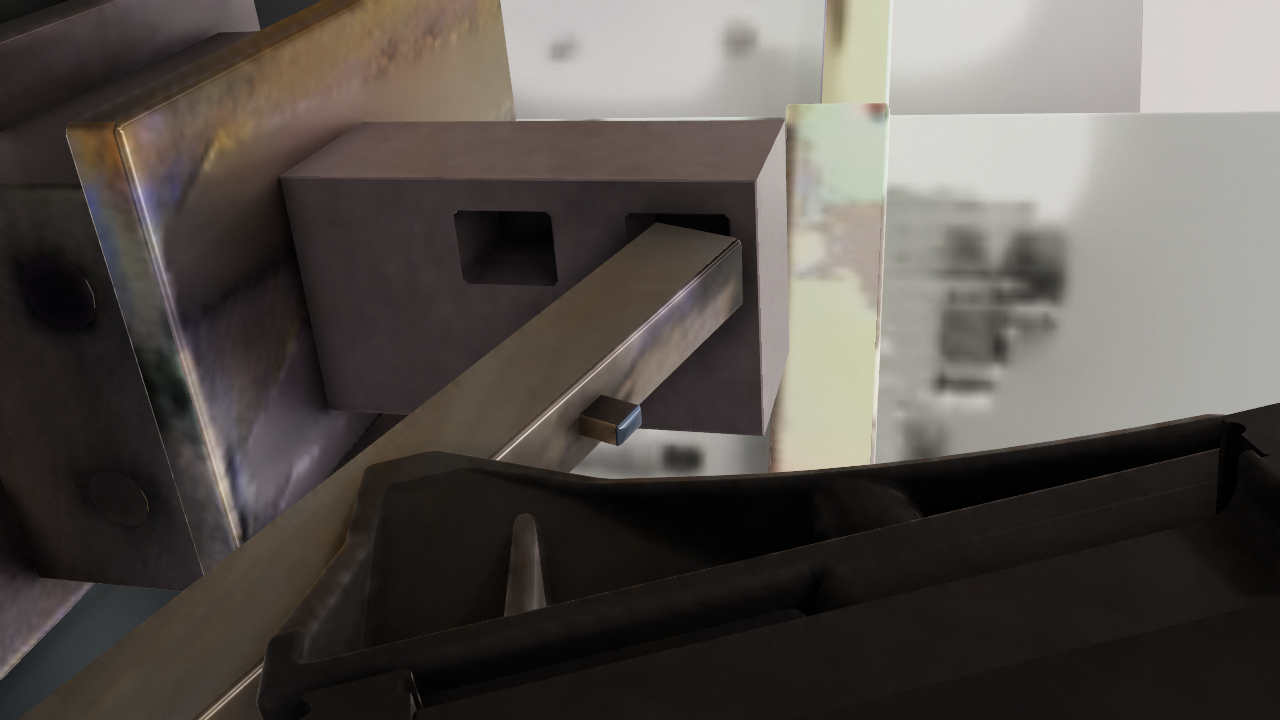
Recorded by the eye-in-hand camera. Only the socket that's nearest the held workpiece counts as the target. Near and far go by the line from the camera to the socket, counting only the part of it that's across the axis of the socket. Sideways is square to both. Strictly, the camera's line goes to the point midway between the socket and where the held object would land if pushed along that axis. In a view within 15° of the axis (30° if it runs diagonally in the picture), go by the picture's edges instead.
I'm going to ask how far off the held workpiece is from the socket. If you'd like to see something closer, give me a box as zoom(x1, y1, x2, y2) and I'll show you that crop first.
zoom(370, 150, 810, 590)
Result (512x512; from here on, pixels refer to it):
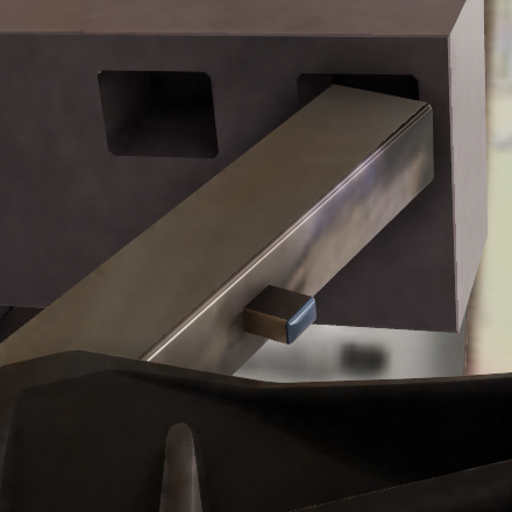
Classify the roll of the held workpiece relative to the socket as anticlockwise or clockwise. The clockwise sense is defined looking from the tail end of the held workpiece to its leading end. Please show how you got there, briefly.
Across its leading end, its midline runs from [333, 120] to [435, 141]
Matched to the socket, that would run from [333, 122] to [435, 139]
So it's rolled about 2° clockwise
Answer: clockwise
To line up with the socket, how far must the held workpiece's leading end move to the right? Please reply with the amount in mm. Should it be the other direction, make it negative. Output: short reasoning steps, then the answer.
Leading end at [383, 130], socket at [359, 119]
Gap along the axis ≈ 3.5 mm
Pushed straight in, it lands at [387, 123]
Its miss has a component of 27.0 px to the right
Scale that way ≈ 5.43 px/mm
Offset = 27.0 / 5.43 = 5.0 mm
Answer: -5.0
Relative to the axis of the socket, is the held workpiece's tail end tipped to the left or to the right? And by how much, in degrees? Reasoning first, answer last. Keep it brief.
Leading end at [383, 130]
50 mm back along its center line: [232, 262]
If it were straight, that would be at [319, 257]
The difference has a component of 75.3 px to the left
At about 6.5 px/mm, that's 75.3 / 6.5 = 11.6 mm
Its tail end leans asin(11.6 / 50) = 13° that way, so its leading end points to the right
Answer: left, 13°
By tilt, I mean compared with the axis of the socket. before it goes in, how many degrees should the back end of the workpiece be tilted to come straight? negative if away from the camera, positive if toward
+12°
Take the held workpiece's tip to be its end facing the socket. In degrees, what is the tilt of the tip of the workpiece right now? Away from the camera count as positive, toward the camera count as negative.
-12°
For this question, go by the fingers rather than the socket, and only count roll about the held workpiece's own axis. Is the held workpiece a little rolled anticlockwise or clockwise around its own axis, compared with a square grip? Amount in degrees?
clockwise, 7°
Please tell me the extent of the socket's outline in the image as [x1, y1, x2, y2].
[296, 73, 421, 164]
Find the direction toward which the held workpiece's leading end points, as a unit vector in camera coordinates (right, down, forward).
[0.51, -0.47, 0.72]
